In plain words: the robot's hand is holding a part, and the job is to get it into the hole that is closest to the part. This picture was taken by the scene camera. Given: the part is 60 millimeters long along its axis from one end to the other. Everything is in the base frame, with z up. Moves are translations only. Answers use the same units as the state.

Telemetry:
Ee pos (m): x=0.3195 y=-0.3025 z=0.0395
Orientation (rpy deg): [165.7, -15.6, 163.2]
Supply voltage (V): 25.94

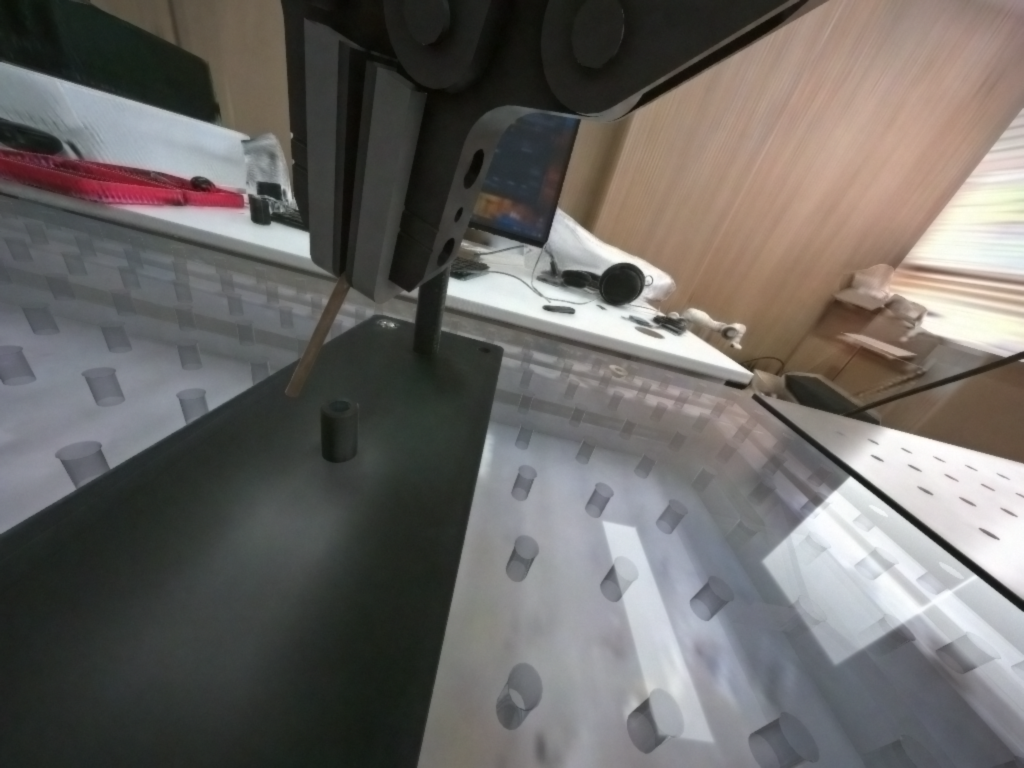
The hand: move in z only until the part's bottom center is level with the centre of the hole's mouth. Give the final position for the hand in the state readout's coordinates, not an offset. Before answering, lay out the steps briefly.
Now at x=0.3195 y=-0.3025 z=0.0395
Move by x=0.0000 y=0.0000 z=-0.0016
x: 0.3195 + 0.0000 = 0.3195
y: -0.3025 + 0.0000 = -0.3025
z: 0.0395 - 0.0016 = 0.0379
=> x=0.3195 y=-0.3025 z=0.0379
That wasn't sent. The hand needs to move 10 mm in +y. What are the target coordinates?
x=0.3195 y=-0.2925 z=0.0395
